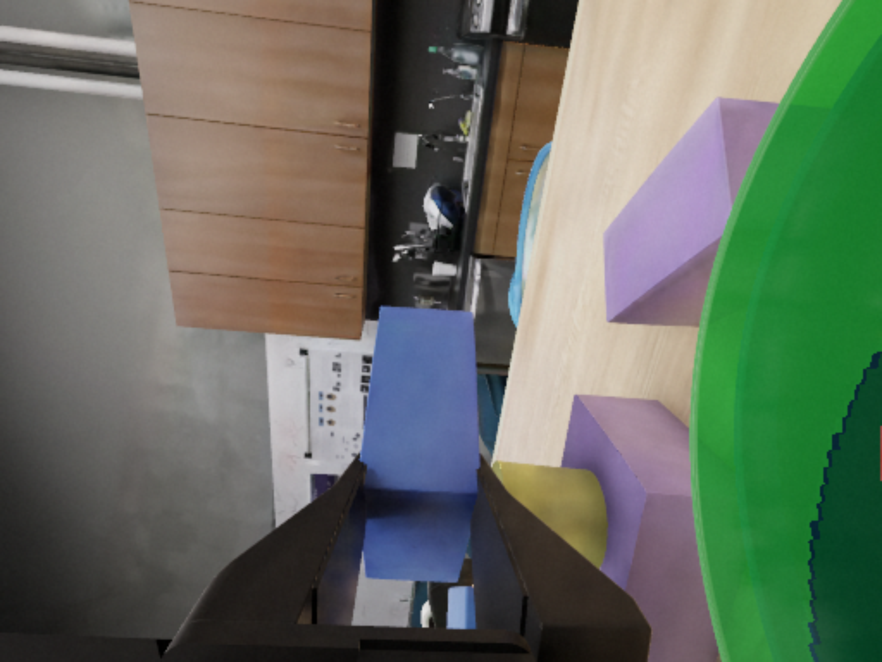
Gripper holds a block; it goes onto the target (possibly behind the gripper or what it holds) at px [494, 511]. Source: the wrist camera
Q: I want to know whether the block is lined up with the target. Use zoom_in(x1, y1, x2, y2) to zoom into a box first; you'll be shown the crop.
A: zoom_in(200, 240, 610, 650)
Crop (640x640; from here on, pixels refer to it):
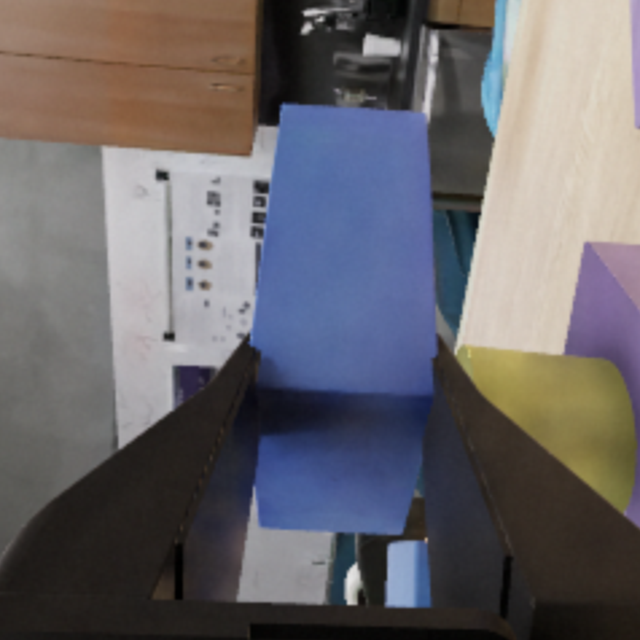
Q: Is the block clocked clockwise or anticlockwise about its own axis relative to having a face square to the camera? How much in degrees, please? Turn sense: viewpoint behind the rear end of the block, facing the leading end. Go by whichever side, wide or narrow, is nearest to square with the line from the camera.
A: anticlockwise, 32 degrees
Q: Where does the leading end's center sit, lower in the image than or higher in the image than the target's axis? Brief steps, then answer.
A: Leading end at (415, 324), target at (459, 423)
Gap along the axis ≈ 12.5 mm
Pushed straight on, it lands at (464, 326)
Its miss has a component of 96.7 px toward the top of the picture
Scale that way ≈ 4.15 px/mm
Offset = 96.7 / 4.15 = 23.3 mm
Final answer: higher
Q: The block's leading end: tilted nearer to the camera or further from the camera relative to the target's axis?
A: nearer
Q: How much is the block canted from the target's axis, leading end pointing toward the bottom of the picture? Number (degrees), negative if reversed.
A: -1
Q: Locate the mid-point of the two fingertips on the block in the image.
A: (349, 355)
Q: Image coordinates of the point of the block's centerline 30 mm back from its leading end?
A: (295, 318)
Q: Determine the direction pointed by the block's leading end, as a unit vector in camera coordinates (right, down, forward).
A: [1.00, 0.06, 0.04]
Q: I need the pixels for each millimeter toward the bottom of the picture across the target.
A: 4.2
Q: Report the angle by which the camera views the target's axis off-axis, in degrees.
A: 79 degrees
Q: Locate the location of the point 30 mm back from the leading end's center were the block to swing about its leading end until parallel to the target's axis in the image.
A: (295, 317)
